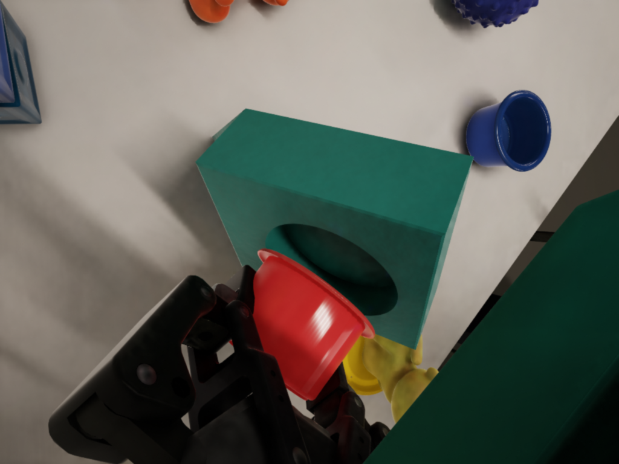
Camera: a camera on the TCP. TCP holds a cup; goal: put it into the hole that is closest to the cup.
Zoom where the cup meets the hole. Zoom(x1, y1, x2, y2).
zoom(220, 210, 440, 430)
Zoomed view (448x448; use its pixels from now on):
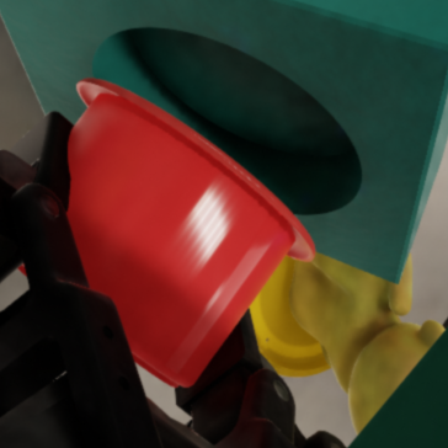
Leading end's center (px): (197, 164)
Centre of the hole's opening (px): (219, 129)
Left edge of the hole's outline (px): (92, 59)
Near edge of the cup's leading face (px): (206, 134)
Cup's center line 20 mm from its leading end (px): (147, 231)
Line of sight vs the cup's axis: 80°
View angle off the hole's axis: 63°
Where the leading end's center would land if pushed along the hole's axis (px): (217, 127)

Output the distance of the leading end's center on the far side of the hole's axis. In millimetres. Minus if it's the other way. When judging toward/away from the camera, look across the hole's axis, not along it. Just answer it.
0

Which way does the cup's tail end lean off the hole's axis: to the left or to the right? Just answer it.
Left

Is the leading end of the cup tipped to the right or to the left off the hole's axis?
Right

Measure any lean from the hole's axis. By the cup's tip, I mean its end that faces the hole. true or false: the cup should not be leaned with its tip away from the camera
false

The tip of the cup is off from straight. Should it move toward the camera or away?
away
